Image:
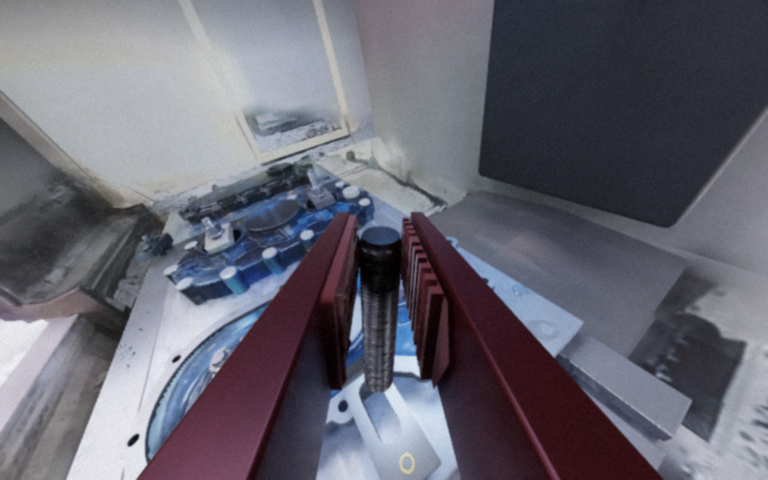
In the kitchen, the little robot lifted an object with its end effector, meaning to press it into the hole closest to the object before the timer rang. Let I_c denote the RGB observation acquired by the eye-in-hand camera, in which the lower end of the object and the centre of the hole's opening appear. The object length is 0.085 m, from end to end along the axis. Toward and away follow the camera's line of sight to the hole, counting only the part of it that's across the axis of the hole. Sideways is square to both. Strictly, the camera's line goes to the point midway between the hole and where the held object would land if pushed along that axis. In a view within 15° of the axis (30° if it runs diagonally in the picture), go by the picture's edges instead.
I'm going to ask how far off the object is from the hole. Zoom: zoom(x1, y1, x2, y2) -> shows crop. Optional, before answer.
zoom(310, 270, 520, 480)
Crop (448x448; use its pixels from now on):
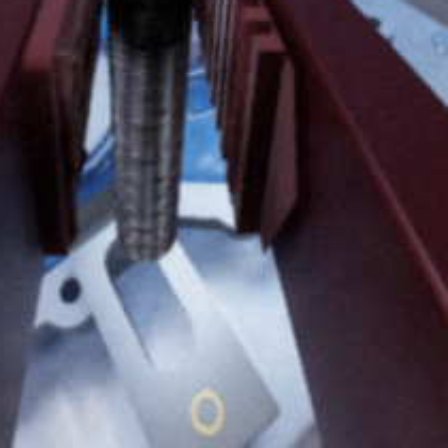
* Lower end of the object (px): [146, 229]
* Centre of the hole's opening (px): [147, 296]
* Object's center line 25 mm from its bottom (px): [147, 166]
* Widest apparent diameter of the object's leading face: 64 px
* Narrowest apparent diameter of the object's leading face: 60 px
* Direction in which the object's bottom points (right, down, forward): [-0.02, 0.86, 0.51]
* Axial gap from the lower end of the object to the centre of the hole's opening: 89.8 mm
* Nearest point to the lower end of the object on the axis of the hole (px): [85, 191]
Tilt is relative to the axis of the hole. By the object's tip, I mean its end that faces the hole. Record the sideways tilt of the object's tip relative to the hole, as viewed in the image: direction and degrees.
Left, 13°
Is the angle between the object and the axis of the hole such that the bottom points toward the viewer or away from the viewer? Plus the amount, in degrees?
1 deg toward
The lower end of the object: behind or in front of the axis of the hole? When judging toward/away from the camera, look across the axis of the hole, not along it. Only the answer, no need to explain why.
In front
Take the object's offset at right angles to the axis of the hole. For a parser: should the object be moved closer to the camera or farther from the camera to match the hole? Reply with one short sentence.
It should be moved farther from the camera.
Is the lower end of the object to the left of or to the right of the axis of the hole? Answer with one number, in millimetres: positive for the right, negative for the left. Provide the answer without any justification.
+8.7
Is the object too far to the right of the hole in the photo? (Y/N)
Y
